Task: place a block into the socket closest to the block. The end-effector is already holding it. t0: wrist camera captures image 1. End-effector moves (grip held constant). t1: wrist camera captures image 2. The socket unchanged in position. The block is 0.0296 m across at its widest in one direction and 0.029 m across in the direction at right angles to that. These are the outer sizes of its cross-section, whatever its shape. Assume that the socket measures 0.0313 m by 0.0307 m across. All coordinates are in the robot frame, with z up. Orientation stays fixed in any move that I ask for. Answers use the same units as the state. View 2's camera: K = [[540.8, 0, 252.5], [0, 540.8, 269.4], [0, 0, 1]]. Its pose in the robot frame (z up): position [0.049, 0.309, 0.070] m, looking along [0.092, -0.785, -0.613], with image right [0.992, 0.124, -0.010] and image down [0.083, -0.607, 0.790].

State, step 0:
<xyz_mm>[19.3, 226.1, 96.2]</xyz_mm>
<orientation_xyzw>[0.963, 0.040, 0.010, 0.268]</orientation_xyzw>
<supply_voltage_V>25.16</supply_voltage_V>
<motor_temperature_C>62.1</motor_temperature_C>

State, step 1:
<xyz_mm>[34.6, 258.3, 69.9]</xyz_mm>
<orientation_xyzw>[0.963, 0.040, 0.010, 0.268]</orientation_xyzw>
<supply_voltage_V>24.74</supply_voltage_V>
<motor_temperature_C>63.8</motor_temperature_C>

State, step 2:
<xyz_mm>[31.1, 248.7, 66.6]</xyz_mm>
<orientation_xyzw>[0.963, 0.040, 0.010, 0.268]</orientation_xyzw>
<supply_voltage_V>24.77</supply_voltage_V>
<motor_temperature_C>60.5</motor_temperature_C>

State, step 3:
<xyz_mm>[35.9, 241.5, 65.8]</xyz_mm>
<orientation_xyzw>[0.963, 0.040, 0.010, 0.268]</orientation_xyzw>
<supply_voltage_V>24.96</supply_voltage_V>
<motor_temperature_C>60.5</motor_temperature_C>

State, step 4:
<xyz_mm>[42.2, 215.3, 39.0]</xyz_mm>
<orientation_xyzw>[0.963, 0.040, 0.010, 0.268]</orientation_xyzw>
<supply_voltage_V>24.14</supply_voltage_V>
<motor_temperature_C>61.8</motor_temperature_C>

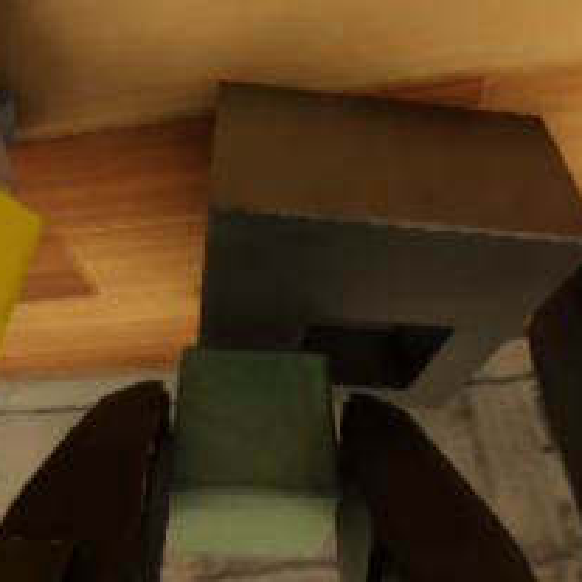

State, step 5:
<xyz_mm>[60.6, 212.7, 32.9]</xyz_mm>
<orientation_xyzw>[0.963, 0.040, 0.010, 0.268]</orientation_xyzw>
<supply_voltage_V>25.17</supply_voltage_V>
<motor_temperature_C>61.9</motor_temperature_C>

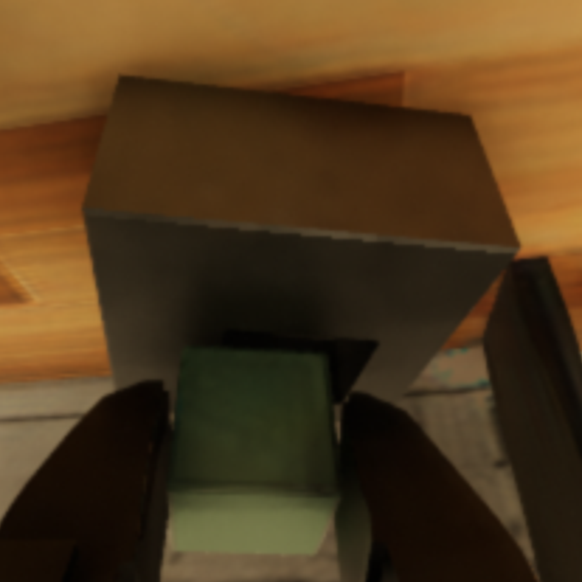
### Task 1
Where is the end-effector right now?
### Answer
[60.6, 212.7, 32.9]

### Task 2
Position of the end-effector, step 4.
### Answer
[42.2, 215.3, 39.0]

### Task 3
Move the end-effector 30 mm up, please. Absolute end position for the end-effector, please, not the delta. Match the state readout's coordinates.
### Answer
[60.6, 212.7, 62.9]
